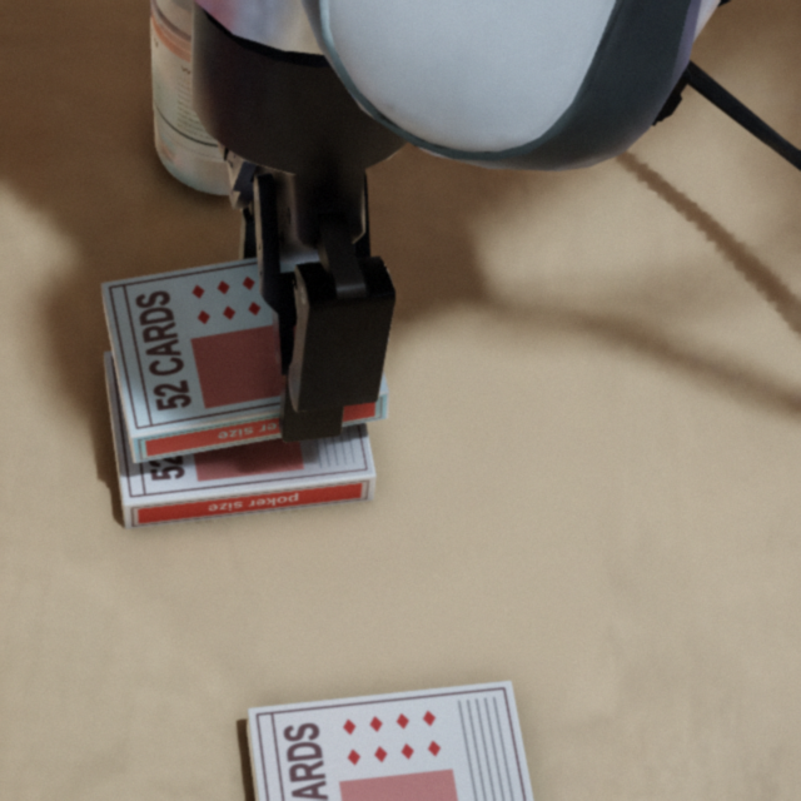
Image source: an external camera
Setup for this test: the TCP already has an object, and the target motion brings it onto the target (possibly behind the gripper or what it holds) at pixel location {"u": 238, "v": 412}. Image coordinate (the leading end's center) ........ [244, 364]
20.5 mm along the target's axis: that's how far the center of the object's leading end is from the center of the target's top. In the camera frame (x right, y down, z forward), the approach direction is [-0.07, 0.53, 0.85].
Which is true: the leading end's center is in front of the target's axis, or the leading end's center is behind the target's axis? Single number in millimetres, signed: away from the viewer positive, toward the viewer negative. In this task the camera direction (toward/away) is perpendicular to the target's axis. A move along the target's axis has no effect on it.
+7
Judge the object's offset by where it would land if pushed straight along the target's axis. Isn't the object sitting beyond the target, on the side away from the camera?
Yes
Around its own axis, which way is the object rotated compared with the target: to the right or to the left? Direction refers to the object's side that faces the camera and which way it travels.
right
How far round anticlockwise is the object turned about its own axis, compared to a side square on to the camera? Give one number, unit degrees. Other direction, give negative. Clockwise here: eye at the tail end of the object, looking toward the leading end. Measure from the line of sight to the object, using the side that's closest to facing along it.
+8
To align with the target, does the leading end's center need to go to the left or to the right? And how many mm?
left, 2 mm
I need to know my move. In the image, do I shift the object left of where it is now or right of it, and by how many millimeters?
Left of it, 2 mm
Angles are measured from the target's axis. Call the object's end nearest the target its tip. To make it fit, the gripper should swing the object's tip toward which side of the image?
Left
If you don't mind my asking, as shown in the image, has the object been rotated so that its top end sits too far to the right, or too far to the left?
Its top end sits 2° too far to the left.
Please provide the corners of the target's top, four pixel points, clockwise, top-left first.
[102, 350], [348, 323], [377, 476], [122, 506]
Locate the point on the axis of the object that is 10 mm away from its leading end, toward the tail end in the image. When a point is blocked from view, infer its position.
[243, 349]
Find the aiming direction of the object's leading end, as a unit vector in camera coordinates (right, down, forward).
[-0.02, 0.53, 0.85]
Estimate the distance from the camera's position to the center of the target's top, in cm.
86.9 cm
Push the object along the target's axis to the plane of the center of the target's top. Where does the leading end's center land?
[244, 395]
